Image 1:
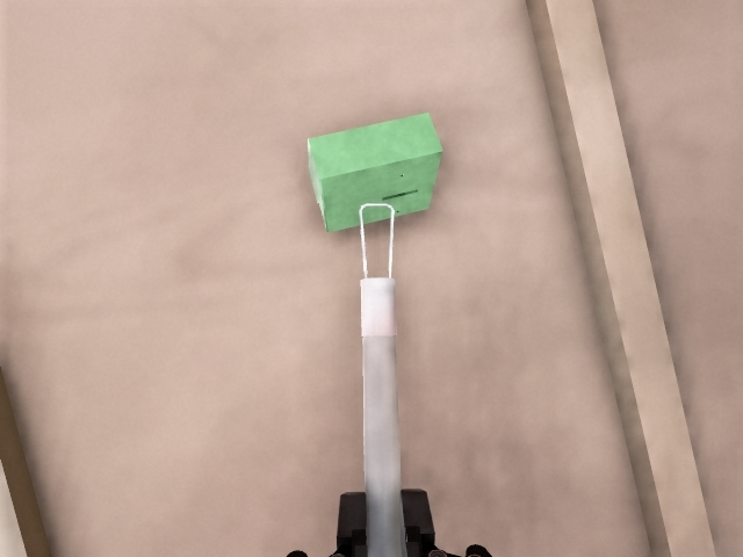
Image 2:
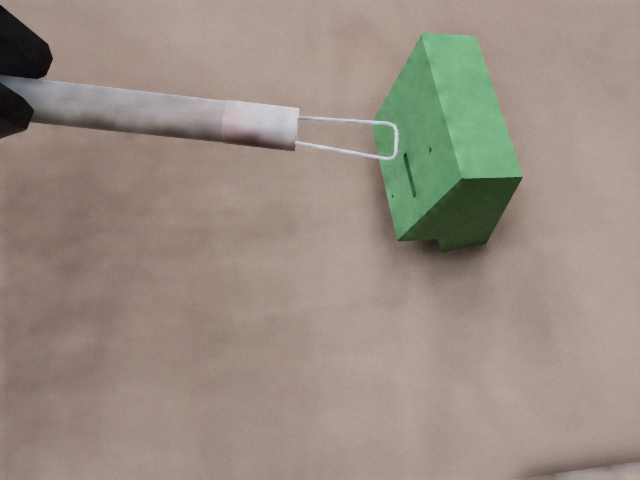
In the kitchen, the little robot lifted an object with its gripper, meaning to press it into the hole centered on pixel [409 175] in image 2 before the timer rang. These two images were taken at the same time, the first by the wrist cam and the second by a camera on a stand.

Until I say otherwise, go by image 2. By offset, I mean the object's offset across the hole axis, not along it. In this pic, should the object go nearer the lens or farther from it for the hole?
Nearer
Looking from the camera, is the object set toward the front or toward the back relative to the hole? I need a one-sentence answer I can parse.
It is set toward the back.
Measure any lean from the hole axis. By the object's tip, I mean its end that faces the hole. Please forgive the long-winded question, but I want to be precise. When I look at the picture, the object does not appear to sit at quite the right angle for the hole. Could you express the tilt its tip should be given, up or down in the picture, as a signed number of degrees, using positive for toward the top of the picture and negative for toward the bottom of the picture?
+7°
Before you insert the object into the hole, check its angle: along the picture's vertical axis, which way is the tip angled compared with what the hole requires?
Down
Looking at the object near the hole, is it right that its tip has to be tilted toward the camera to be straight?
No
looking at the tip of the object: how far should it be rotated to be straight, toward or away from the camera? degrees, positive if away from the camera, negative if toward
+15°
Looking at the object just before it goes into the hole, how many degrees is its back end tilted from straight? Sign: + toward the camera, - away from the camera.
-15°
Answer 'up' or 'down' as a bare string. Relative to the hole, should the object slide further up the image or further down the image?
down
